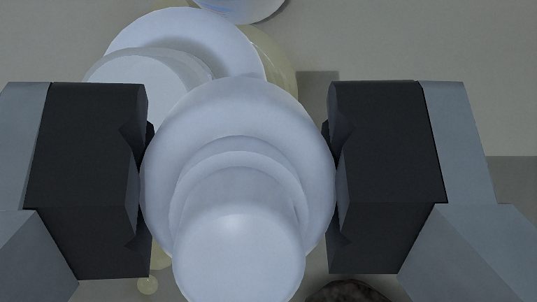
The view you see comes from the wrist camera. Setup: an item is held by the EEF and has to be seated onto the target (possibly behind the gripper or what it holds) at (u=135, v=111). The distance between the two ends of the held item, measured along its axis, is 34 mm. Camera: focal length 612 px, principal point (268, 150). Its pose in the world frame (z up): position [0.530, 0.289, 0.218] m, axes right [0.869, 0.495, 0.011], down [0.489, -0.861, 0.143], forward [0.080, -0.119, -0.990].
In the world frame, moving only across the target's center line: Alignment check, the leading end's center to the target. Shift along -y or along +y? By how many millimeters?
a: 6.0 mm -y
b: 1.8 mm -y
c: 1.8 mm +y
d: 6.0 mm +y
b
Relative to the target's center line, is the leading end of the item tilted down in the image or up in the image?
up
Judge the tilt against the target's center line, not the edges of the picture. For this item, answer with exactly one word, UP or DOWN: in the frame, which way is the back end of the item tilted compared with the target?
DOWN
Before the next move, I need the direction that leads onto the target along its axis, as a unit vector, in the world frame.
[0.00, 0.00, -1.00]
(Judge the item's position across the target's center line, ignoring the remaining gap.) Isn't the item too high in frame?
No
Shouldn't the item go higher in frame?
Yes
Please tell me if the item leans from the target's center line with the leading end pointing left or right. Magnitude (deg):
left, 2°
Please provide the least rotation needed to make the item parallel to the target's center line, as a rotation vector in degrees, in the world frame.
[-4, -5, 0]
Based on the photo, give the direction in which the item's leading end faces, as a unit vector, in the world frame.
[-0.08, 0.06, -0.99]
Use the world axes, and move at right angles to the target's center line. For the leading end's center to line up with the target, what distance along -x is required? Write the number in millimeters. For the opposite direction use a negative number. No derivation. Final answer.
15.2
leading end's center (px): (238, 159)
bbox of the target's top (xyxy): [75, 51, 194, 170]
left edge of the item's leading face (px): (154, 160)
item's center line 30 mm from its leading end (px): (239, 247)
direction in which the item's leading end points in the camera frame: [-0.05, -0.23, 0.97]
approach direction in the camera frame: [-0.01, -0.14, 0.99]
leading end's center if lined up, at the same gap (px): (129, 114)
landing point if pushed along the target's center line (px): (239, 154)
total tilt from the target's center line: 6°
